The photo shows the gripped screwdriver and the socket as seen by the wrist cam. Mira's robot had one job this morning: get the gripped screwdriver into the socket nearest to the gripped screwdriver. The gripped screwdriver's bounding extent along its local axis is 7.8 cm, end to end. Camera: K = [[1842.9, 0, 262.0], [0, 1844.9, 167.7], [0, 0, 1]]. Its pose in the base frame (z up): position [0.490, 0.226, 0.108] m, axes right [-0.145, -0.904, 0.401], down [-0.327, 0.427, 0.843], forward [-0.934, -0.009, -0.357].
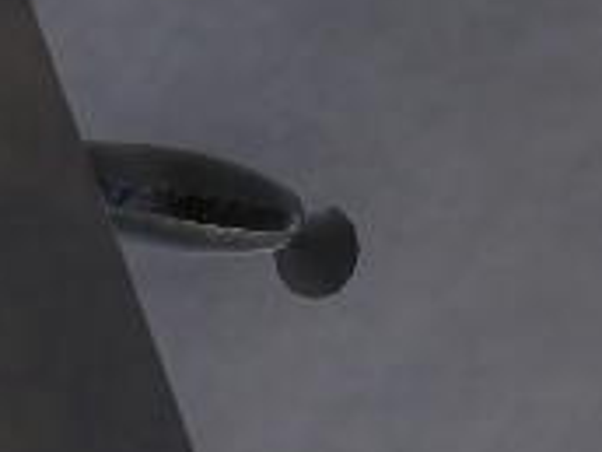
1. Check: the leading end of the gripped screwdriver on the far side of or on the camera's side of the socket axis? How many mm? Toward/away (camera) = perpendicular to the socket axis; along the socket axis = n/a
Camera's side, 3.0 mm
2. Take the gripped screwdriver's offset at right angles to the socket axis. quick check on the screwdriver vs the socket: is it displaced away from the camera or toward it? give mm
toward the camera, 3.0 mm
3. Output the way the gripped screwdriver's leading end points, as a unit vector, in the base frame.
[-0.91, -0.40, -0.01]
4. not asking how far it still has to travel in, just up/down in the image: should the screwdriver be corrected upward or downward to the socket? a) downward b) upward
a
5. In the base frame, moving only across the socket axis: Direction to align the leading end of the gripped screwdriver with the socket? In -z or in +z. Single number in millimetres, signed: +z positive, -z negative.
-0.5
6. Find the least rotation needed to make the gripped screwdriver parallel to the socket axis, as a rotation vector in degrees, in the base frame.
[0, 1, 0]
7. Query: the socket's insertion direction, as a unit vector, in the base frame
[-0.92, -0.40, 0.00]
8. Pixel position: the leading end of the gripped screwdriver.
[275, 217]
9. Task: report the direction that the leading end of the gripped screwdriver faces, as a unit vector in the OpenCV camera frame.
[0.49, 0.11, 0.86]
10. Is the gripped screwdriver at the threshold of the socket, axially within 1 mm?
No
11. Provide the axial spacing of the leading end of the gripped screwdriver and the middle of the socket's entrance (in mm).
12.7 mm
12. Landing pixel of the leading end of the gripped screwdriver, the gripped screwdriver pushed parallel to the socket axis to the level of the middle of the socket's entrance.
[352, 233]
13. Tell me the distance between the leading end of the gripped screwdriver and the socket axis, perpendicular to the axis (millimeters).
3.5 mm
